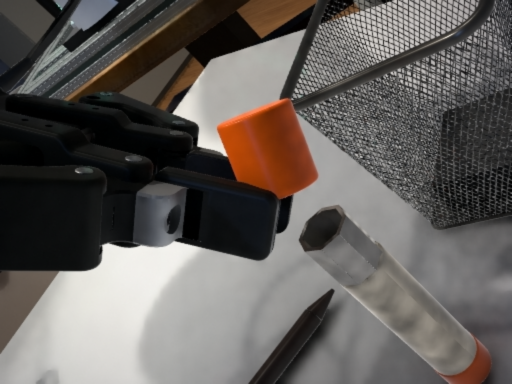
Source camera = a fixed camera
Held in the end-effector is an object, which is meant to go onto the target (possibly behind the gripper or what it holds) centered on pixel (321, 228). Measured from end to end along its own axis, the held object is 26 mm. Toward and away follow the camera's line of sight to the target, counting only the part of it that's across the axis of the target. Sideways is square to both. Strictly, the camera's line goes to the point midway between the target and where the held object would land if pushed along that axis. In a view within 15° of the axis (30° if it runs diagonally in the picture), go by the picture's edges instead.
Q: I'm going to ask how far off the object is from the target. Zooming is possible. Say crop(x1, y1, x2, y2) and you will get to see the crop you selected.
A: crop(170, 50, 400, 280)
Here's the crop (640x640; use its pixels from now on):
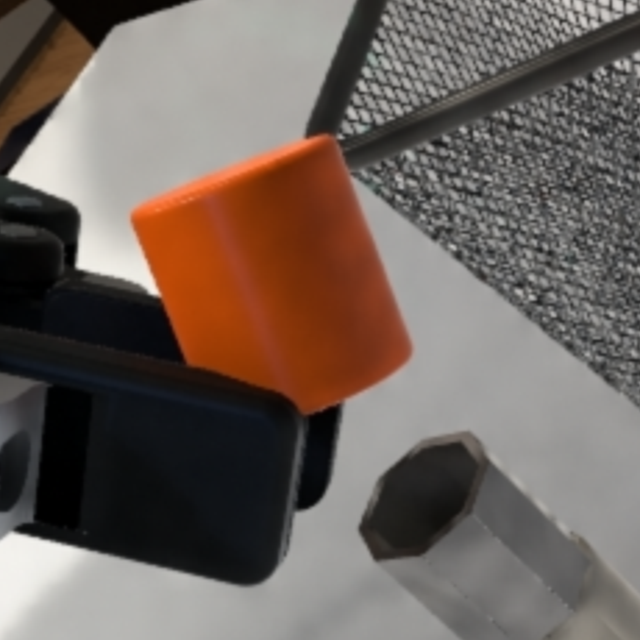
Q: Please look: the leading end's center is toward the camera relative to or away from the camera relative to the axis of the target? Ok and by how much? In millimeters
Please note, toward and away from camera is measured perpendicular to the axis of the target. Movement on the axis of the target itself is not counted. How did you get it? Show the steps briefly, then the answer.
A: Leading end at (314, 392), target at (422, 495)
Gap along the axis ≈ 20.1 mm
Pushed straight on, it lands at (421, 495)
Its miss has a component of 0.4 px away from the camera
Scale that way ≈ 4.78 px/mm
Offset = 0.4 / 4.78 = 0.1 mm
So: 0.1 mm away
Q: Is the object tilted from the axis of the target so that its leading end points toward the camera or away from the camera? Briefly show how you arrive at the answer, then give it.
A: If it were straight, the object would be seen about 61° from end-on
It's seen about 79° from end-on
Its back end leans 79 - 61 = 18° away from the camera, so its leading end points toward the camera
So: toward
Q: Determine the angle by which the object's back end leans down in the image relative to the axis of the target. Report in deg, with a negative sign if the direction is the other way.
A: -24
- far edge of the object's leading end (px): (287, 382)
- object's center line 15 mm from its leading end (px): (266, 268)
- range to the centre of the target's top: 21.0 cm
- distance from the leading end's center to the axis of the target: 0.1 mm
